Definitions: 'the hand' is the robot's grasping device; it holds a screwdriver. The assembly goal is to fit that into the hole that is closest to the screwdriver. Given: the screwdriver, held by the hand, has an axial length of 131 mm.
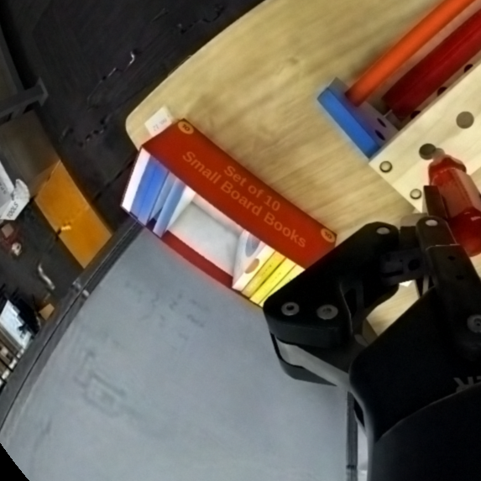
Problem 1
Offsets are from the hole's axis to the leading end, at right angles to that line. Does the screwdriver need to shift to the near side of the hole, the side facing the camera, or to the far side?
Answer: far

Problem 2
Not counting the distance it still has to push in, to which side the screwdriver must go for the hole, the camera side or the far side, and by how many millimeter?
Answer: To the far side, 6.4 mm.

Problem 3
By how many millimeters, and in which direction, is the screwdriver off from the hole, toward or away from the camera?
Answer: 6.4 mm toward the camera

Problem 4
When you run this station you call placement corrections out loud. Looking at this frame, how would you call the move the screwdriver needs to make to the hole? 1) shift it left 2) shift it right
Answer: 1

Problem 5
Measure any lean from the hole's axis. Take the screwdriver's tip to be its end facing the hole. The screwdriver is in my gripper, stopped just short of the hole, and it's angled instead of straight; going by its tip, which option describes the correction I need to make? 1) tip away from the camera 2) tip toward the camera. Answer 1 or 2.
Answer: 2

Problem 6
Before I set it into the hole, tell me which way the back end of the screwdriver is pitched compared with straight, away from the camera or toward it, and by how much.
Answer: Toward the camera by 6°

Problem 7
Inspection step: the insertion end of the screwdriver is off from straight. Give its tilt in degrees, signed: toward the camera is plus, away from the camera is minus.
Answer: -6°
